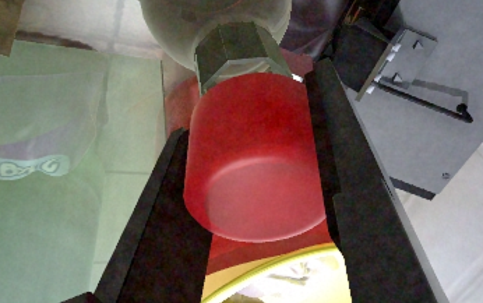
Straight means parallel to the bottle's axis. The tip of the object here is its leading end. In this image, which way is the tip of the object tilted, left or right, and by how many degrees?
Right, 9 degrees

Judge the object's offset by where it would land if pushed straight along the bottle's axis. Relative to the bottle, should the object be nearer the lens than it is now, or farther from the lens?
Farther

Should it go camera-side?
No.
